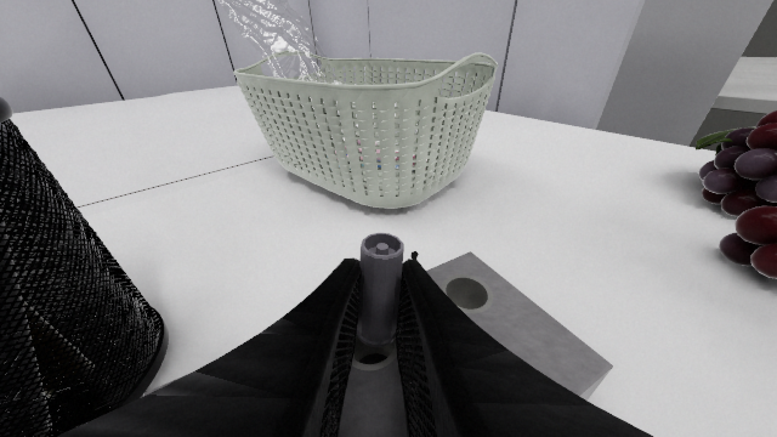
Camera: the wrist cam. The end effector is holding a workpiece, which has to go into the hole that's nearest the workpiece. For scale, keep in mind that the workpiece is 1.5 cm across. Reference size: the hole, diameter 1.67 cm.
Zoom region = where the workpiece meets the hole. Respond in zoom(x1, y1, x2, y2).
zoom(290, 210, 470, 390)
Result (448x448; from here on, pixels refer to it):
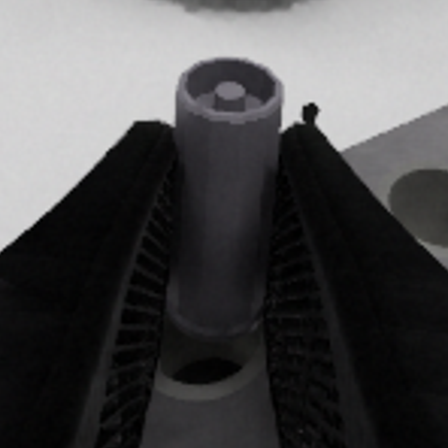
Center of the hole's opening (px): [202, 325]
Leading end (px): [216, 295]
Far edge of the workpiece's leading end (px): [212, 253]
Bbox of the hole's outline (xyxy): [142, 274, 261, 385]
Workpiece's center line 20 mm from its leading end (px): [223, 190]
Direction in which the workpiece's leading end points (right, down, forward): [-0.06, 0.86, 0.50]
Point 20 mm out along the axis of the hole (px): [192, 229]
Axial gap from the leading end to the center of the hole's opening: 0.0022 m
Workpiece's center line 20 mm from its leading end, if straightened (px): [209, 197]
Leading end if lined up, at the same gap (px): [201, 316]
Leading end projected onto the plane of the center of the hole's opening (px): [217, 305]
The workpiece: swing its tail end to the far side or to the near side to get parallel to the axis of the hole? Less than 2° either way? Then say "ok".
Near side
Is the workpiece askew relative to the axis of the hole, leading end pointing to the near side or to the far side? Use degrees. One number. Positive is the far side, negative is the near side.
-2.7
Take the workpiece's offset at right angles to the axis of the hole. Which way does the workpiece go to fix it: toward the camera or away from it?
Toward the camera, 3.0 mm.
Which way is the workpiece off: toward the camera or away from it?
Away from the camera, 3.0 mm.
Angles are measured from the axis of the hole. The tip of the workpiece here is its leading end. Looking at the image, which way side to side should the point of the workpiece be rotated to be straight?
Right
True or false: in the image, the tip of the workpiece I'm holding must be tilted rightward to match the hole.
True
